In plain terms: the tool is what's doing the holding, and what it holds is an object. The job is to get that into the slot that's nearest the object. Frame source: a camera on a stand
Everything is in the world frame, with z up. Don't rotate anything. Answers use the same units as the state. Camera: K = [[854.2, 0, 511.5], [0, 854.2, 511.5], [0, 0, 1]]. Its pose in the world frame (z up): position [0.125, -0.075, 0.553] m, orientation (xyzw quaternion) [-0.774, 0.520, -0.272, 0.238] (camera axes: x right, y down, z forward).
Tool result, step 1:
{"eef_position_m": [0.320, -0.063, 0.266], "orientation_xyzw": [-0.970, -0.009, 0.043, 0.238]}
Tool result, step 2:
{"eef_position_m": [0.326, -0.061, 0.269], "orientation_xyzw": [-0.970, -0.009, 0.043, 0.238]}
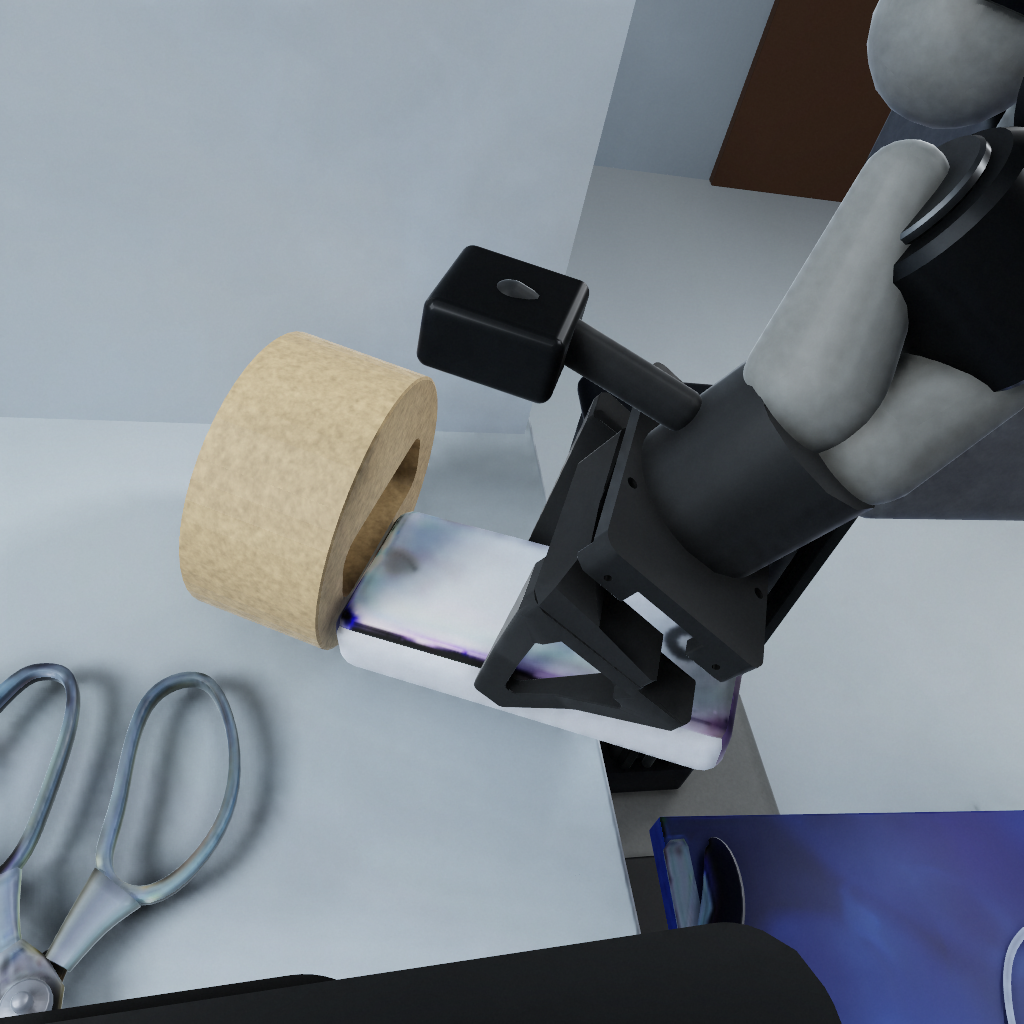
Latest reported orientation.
[-0.970, -0.009, 0.043, 0.238]

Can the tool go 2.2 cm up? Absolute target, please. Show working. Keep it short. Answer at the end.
Now at [0.326, -0.061, 0.269]
Move by [0.000, 0.000, 0.022]
x: 0.326 + 0.000 = 0.326
y: -0.061 + 0.000 = -0.061
z: 0.269 + 0.022 = 0.291
Final answer: [0.326, -0.061, 0.291]
